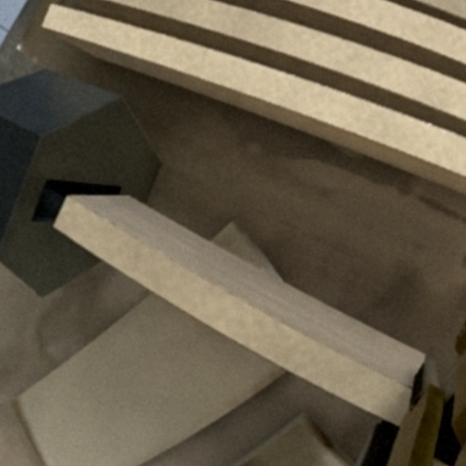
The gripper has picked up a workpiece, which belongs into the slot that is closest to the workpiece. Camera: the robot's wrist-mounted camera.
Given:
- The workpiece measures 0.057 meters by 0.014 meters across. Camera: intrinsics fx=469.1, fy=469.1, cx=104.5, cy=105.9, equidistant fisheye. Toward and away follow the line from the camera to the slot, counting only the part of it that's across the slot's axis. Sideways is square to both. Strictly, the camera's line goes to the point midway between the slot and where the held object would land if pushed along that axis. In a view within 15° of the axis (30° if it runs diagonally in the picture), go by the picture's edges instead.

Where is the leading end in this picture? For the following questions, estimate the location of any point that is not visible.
[94, 209]

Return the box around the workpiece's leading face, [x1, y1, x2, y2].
[51, 194, 128, 226]

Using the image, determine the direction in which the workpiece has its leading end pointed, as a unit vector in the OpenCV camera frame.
[-0.79, -0.40, 0.47]

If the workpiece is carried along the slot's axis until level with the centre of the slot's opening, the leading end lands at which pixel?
[81, 202]

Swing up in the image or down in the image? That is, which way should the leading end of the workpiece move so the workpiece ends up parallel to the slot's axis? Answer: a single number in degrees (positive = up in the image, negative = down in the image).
-4

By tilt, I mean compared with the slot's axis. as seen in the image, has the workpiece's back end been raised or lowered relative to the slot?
it's been lowered.

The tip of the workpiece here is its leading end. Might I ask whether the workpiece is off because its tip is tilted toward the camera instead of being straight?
Yes

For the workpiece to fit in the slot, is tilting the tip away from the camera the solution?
Yes
